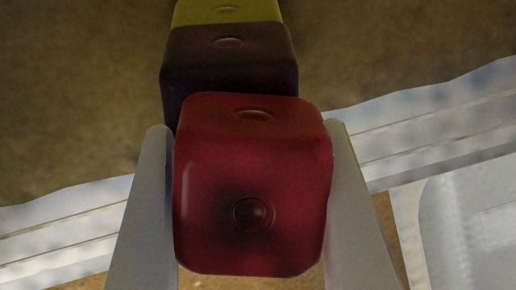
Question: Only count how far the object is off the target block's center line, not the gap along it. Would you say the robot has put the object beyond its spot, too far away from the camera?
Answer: Yes
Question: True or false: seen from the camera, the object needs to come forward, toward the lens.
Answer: True
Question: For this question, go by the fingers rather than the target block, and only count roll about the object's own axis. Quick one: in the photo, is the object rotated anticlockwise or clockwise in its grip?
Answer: It's rotated clockwise in its grip.
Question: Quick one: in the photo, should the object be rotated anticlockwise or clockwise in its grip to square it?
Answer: It should be rotated anticlockwise in its grip.
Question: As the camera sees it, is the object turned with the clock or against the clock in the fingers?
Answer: with
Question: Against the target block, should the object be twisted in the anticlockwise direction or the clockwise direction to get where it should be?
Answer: anticlockwise
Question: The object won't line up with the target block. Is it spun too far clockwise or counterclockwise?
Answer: It's spun 8° too far clockwise.
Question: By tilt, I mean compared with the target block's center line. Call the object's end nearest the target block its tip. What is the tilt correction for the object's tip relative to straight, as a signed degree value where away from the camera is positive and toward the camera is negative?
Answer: -7°
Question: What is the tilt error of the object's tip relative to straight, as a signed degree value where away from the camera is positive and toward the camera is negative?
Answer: +7°
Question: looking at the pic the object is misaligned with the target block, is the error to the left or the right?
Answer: to the right
